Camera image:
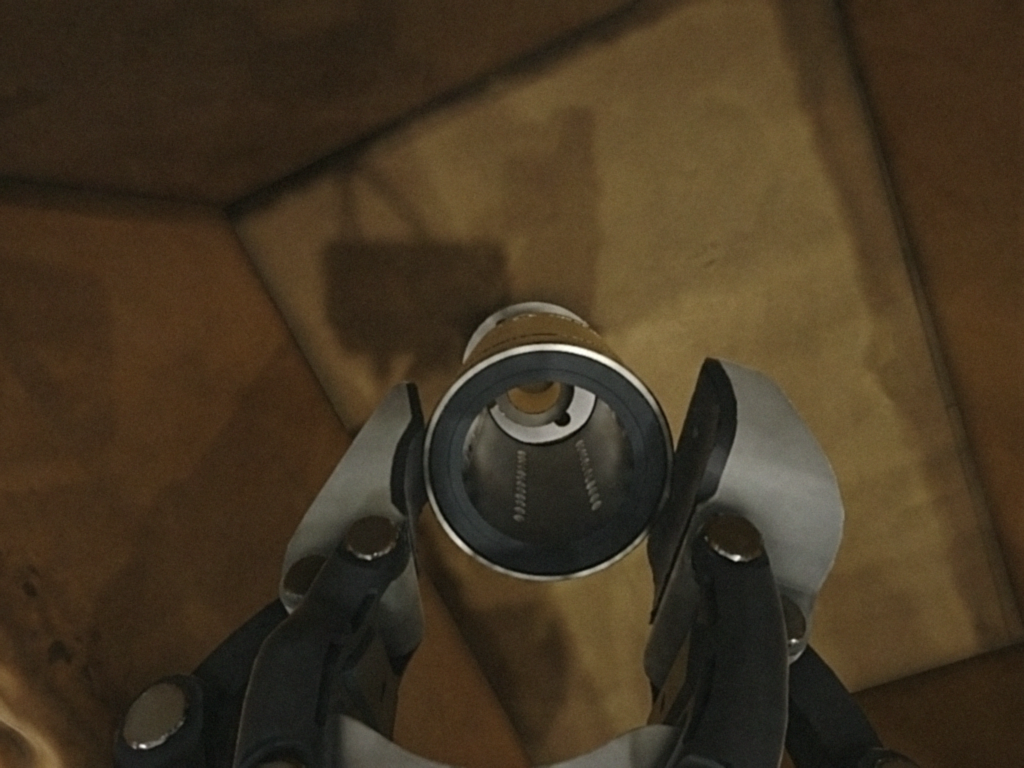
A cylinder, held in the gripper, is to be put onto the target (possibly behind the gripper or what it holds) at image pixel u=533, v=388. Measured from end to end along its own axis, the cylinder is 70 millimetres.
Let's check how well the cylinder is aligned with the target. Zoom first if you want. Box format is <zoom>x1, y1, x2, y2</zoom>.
<zoom>410, 230, 720, 540</zoom>
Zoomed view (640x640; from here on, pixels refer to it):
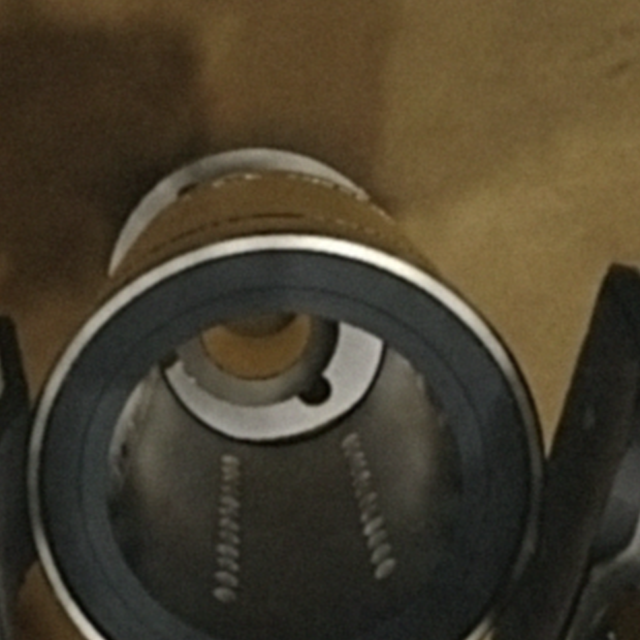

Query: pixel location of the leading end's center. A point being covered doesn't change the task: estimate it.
[269, 333]

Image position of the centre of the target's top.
[255, 326]

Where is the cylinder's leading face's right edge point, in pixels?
[434, 334]

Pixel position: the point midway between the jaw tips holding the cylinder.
[291, 351]

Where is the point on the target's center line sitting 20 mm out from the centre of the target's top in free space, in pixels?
[254, 361]

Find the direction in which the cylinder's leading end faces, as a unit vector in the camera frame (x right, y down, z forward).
[0.03, -0.21, 0.98]

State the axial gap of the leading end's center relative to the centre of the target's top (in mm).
11.1 mm

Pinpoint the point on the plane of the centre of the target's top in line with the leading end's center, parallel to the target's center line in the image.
[269, 315]

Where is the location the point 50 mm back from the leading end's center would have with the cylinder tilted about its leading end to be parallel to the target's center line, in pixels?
[273, 449]

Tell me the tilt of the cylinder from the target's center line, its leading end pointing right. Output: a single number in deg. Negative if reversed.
-1

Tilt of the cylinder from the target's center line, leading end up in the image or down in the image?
Down

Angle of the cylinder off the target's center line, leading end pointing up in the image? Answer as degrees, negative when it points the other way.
-3

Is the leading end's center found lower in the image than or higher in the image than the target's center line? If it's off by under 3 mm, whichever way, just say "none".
none
